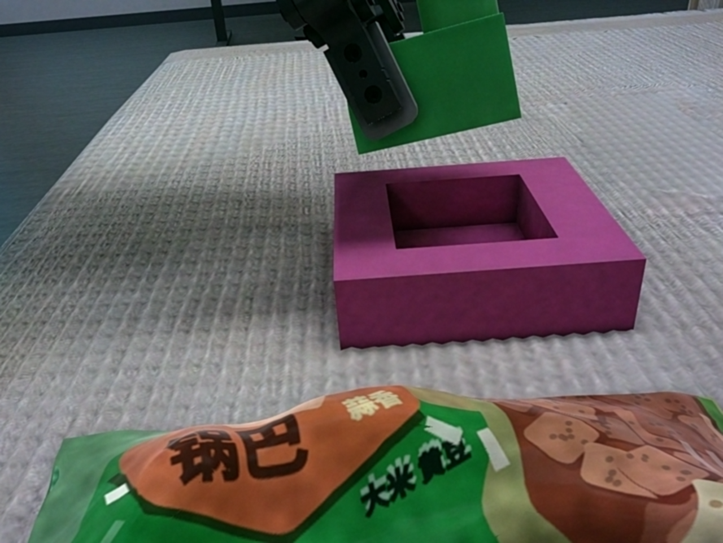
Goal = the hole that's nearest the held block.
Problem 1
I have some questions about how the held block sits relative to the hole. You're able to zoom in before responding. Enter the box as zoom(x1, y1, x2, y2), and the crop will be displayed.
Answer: zoom(190, 0, 610, 420)
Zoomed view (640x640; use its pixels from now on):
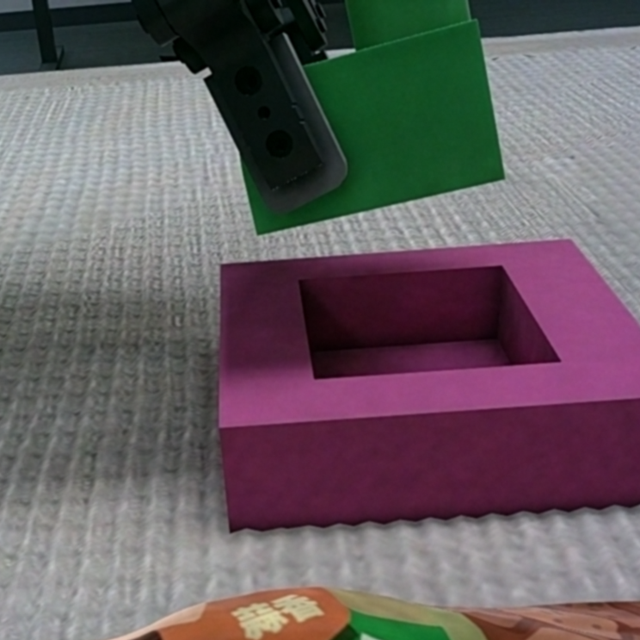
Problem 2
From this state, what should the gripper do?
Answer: Swing the held block's tail end 12° right and 16° to the near side, pivoting on its lower end. Roll it 11° counterclockwise, as seen from its tail end. Shift the held block 9 mm right and 5 mm to the near side. Then guide it straight in.
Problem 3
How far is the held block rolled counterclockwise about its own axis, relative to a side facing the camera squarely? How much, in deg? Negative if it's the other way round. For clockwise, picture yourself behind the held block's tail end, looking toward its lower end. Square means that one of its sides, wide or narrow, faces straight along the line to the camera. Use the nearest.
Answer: -5
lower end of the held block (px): x=387, y=198
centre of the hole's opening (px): x=417, y=317
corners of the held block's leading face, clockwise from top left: x=256, y=236, x=296, y=212, x=499, y=165, x=505, y=179
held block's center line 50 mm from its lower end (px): x=348, y=10
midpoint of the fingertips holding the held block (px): x=329, y=182
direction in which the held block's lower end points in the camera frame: [0.23, 0.94, 0.24]
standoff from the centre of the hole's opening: 34 mm
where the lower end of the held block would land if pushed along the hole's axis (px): x=386, y=309
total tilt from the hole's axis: 20°
